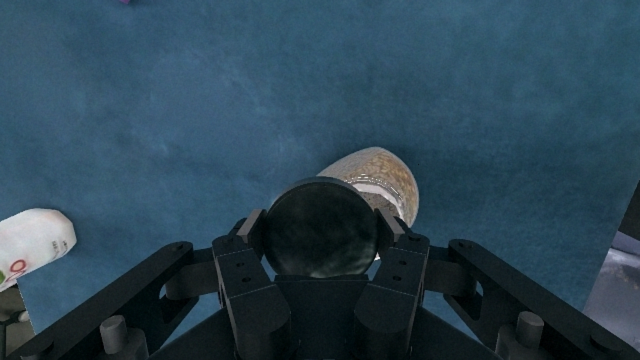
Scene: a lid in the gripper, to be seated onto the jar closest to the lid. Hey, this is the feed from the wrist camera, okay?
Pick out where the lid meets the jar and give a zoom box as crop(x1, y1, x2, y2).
crop(190, 50, 500, 360)
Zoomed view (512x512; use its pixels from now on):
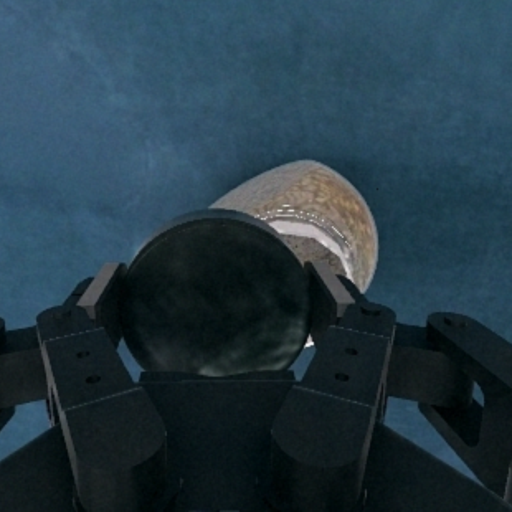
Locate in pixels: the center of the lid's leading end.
x=215, y=295
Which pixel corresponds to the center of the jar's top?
x=286, y=293
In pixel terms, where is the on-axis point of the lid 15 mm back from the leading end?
x=215, y=314
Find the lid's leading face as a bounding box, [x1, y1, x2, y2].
[126, 208, 304, 374]
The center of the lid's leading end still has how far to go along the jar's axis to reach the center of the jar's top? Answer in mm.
30.0 mm
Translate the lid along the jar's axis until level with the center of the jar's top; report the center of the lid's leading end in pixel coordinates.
x=222, y=261
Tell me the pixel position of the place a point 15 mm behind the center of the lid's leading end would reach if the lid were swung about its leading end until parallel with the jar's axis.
x=211, y=317
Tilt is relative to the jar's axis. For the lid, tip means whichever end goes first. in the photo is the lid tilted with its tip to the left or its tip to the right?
left
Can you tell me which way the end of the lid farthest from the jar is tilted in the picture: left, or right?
Right
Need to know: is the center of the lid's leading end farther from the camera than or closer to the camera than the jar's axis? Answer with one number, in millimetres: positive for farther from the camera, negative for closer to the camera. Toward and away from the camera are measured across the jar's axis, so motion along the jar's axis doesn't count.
-13.7
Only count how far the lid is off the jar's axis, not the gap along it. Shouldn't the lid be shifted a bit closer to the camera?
No
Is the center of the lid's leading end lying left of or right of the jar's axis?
left
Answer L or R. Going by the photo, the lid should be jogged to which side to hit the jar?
R
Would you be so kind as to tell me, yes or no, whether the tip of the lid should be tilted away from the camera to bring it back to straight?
No
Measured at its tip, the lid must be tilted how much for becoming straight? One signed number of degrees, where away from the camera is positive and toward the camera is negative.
-4°
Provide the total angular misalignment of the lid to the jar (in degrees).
7 degrees
